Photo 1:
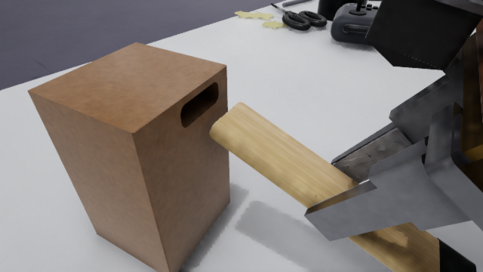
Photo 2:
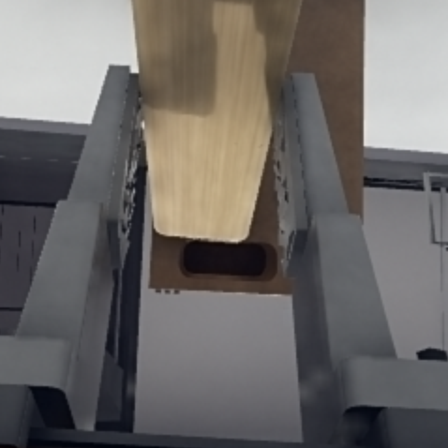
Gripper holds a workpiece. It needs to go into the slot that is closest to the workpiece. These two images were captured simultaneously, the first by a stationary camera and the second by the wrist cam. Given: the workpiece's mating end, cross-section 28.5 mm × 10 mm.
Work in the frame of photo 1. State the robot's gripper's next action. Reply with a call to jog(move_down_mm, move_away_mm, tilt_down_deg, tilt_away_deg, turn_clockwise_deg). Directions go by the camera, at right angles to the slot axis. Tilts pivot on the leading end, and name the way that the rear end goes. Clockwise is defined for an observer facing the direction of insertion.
jog(-2.6, -13.3, -17, -13, -2)
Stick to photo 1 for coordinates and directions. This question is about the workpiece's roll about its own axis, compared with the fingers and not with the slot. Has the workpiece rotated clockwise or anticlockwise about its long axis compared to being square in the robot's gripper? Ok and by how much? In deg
clockwise, 2°
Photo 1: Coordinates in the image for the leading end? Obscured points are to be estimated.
(224,117)
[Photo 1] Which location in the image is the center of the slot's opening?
(201,103)
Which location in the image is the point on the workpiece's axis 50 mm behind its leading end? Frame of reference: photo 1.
(307,176)
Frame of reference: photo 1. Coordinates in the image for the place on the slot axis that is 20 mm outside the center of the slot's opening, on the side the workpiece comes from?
(237,115)
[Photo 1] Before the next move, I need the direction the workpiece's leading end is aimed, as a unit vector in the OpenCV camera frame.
[-0.80, -0.58, 0.14]
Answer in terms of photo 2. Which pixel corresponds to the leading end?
(201,225)
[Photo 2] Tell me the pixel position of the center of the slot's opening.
(228,260)
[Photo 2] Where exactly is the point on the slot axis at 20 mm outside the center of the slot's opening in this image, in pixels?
(230,261)
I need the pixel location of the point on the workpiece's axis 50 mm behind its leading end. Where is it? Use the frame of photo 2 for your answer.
(206,139)
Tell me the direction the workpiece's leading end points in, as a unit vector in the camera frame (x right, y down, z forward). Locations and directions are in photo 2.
[0.01, 0.49, 0.87]
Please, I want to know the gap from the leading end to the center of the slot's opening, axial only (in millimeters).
7.4 mm
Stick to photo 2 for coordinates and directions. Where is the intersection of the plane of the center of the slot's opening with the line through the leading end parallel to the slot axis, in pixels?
(201,225)
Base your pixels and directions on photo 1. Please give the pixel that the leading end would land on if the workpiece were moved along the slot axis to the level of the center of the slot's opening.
(212,113)
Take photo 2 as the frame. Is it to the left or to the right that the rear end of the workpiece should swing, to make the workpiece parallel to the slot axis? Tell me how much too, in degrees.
left, 2°
